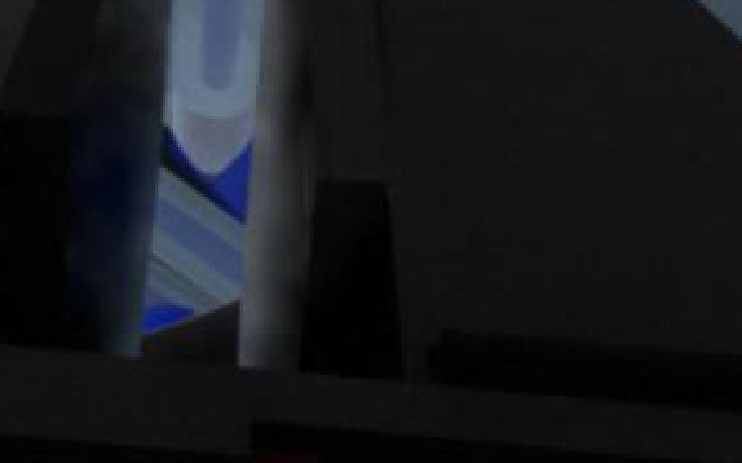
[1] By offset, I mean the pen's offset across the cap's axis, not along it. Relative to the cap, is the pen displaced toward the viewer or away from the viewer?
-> Away from the viewer
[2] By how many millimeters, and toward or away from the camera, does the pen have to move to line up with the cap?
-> 7.4 mm toward the camera.
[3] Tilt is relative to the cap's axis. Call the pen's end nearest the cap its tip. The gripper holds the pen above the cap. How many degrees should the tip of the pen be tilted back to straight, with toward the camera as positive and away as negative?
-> +5.1°
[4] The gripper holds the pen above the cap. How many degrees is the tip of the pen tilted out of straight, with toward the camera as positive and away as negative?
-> -5.1°
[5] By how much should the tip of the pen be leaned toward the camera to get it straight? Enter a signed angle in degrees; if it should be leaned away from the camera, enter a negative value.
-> 5.1°
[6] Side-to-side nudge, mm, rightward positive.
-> -1.4 mm
